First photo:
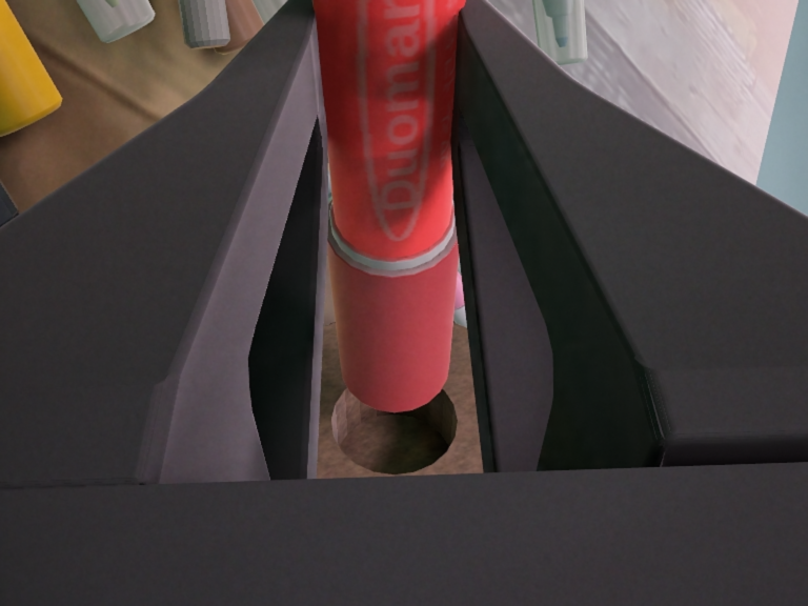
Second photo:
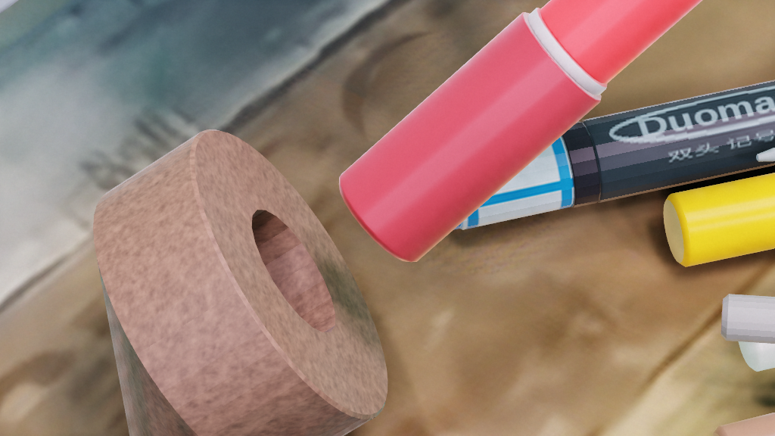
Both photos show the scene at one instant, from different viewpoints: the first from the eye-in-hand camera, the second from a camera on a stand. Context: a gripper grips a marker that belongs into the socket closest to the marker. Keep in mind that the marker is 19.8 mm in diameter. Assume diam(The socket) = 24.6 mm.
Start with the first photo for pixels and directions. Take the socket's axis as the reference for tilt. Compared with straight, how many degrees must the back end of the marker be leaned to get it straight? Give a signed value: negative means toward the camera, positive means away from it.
+9°
